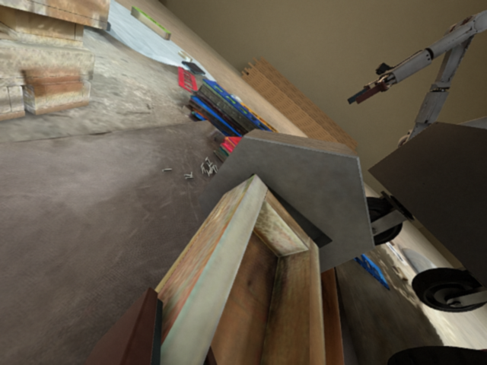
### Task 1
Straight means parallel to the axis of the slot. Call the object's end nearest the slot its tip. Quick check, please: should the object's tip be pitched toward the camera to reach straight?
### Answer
No
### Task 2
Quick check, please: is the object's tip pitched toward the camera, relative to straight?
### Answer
Yes
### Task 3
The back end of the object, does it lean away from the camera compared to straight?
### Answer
Yes
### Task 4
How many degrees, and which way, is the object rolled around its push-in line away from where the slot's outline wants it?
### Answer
12° clockwise.
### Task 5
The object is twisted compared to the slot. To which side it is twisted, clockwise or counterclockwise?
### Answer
Clockwise
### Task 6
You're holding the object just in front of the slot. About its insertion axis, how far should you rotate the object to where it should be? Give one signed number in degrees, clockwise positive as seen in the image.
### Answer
-12°
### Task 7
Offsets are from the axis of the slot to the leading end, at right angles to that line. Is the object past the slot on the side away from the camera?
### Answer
No
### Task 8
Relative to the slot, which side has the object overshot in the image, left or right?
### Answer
Left
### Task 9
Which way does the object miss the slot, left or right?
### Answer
left
